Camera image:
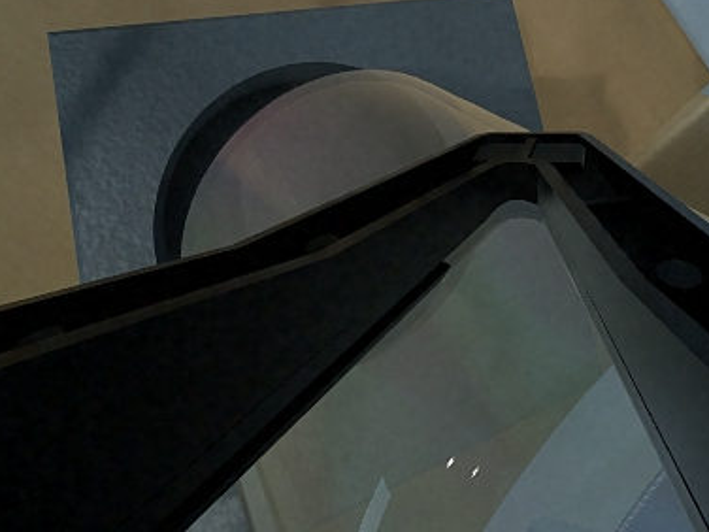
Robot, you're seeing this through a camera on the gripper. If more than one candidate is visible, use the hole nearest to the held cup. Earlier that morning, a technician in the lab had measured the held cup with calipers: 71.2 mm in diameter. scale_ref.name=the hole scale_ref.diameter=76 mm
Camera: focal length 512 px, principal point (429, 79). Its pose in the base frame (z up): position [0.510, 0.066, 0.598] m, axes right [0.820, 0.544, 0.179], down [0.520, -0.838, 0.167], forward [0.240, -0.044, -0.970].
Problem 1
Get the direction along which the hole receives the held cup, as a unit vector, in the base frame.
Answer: [0.00, -0.41, -0.91]
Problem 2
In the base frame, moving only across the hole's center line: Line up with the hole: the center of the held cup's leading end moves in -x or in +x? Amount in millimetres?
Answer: -x, 5.2 mm
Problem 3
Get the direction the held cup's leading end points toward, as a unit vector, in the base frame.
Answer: [-0.32, -0.15, -0.94]
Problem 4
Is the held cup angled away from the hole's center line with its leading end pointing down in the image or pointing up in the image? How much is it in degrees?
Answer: Up, 22°
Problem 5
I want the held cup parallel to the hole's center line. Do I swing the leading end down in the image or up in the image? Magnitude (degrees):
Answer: Down, 22°
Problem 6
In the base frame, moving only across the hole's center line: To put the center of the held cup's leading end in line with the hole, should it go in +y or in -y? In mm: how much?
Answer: +y, 1.0 mm
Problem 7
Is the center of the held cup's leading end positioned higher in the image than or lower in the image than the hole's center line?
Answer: Lower
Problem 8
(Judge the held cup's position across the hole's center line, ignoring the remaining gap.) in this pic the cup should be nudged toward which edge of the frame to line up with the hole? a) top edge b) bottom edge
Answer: a
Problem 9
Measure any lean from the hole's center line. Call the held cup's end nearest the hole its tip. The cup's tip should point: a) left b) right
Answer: b
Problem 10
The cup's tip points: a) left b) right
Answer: a
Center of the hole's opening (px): (324, 209)
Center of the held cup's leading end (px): (358, 227)
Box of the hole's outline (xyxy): [153, 62, 460, 375]
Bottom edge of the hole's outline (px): (317, 375)
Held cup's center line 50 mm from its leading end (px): (498, 385)
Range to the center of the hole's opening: 13.6 cm
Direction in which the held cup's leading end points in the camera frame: [-0.51, -0.20, 0.84]
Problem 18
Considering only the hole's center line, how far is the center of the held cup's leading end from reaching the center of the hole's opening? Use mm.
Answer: Hard to tell when looking along the axis: about 12 to 27 mm. A look from the side would settle it.
